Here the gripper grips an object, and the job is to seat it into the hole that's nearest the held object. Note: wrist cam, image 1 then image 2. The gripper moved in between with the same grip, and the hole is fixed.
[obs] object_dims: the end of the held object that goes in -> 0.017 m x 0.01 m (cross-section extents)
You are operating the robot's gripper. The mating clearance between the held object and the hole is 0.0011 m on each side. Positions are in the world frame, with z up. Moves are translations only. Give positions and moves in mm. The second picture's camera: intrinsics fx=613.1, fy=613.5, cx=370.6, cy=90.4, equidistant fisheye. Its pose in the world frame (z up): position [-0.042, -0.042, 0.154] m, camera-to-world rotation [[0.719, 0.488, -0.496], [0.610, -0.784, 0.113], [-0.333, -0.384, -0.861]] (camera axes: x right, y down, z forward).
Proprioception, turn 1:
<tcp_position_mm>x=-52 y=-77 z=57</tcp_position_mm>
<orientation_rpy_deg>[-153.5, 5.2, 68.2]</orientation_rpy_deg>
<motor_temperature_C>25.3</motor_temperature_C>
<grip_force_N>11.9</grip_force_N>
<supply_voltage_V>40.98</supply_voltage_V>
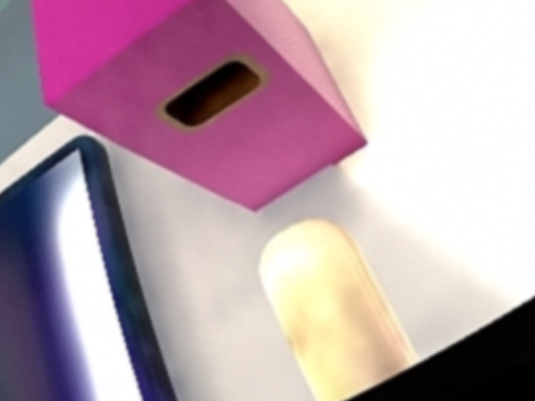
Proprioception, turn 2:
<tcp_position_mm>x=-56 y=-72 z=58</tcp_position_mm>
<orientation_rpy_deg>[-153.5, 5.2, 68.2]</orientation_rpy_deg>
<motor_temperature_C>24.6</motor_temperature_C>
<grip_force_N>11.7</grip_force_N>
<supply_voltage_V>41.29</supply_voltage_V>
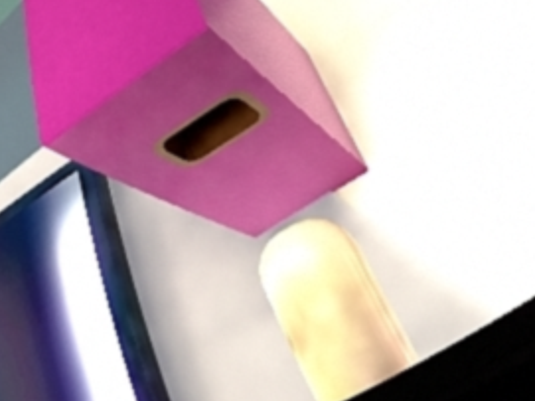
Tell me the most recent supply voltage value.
41.29 V
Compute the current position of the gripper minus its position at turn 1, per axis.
x=-4 y=5 z=1
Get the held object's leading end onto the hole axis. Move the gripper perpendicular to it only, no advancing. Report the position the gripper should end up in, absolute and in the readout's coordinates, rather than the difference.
x=-59 y=-80 z=57
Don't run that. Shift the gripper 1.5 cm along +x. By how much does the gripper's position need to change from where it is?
x=15 y=0 z=0
